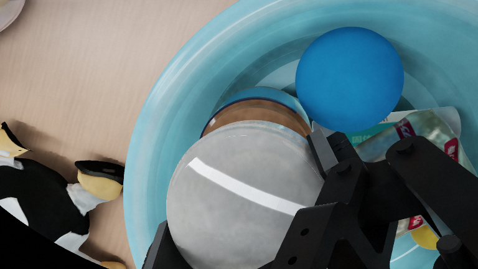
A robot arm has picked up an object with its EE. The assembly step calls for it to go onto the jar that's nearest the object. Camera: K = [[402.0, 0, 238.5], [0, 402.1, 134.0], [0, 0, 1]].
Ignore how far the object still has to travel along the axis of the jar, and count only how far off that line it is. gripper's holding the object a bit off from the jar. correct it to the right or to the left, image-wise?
to the left

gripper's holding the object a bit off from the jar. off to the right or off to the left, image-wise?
to the right

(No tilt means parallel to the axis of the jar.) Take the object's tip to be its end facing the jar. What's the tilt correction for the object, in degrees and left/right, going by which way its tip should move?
5° left

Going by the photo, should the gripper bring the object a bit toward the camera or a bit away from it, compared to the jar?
A bit toward the camera, 3 mm.

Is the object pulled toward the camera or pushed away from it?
pushed

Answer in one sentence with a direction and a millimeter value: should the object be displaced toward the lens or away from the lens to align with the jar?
It should be displaced 3 mm toward the lens.

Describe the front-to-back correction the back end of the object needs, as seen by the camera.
Leaning away from the camera
